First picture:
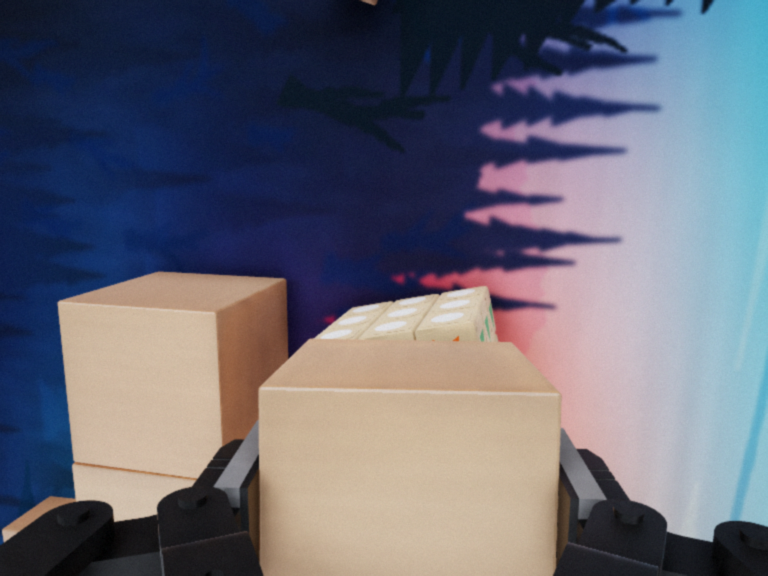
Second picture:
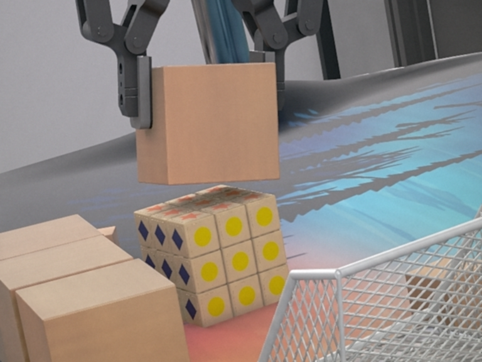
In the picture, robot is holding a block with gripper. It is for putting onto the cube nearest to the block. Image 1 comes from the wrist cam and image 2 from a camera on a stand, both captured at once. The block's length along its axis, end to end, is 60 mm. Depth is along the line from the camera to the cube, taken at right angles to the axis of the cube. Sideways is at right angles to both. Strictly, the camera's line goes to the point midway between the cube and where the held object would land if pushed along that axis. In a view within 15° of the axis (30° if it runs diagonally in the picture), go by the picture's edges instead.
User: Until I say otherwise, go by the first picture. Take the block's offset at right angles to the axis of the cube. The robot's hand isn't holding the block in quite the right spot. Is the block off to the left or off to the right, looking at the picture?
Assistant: It's off to the right.
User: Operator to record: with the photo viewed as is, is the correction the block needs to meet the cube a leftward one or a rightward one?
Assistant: Leftward
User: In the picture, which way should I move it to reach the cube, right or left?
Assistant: left
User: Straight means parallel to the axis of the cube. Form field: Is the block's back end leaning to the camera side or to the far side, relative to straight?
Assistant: The back end leans 11° to the camera side.
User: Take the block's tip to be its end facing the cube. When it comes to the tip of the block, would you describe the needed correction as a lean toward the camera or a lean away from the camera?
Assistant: Toward
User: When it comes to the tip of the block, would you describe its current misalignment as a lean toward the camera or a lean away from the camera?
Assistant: Away
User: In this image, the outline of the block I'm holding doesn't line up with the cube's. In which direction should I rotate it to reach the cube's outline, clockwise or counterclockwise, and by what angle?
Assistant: Counterclockwise, 12°.
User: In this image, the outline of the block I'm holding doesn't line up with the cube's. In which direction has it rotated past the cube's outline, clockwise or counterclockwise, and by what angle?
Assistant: Clockwise, 12°.
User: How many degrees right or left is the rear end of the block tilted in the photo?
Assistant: 7° right.
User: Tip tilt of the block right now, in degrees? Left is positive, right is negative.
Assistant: +7°
